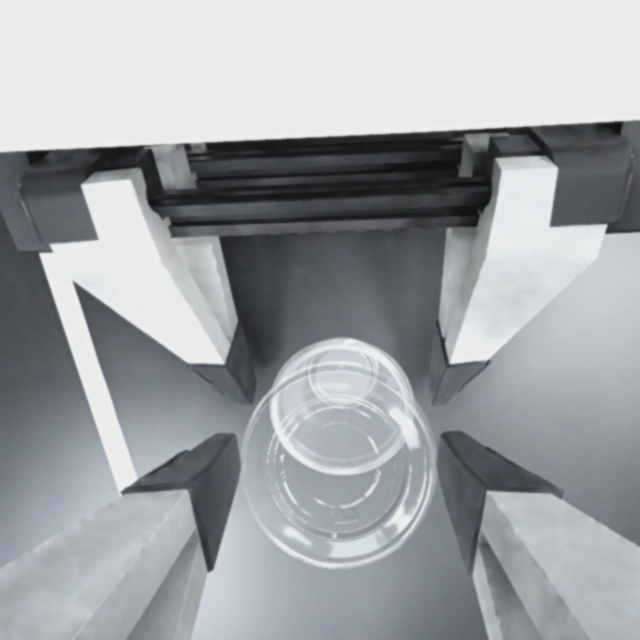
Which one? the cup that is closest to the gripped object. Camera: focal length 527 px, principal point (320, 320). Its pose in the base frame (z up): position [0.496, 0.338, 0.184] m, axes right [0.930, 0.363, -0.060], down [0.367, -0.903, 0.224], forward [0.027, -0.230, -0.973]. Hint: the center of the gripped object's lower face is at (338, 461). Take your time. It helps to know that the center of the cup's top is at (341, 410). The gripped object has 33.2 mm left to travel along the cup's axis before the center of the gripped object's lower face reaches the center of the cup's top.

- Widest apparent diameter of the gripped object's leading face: 207 px
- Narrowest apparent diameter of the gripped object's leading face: 196 px
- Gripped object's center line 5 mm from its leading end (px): (337, 463)
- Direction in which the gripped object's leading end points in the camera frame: [0.06, 0.15, 0.99]
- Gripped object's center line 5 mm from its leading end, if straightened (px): (337, 472)
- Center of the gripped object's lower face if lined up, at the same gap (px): (338, 464)
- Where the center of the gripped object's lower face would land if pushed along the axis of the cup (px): (340, 408)
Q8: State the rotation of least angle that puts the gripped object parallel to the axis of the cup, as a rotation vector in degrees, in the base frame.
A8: [20, 8, 0]
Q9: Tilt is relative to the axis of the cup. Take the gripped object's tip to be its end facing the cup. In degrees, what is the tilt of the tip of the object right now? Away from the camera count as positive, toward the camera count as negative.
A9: +22°
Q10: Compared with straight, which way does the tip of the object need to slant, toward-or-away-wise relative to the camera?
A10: Toward the camera
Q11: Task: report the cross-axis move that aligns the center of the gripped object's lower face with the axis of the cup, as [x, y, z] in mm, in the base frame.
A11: [0.4, -0.6, 0.0]
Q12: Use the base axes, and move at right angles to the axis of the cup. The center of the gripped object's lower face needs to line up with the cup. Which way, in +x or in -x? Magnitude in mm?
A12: 0.4 mm +x
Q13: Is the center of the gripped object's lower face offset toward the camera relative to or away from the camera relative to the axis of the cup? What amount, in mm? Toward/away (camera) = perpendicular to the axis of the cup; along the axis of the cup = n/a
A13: 0.7 mm toward
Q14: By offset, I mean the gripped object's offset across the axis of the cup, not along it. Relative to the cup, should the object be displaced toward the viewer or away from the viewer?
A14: Away from the viewer
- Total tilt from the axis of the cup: 22°
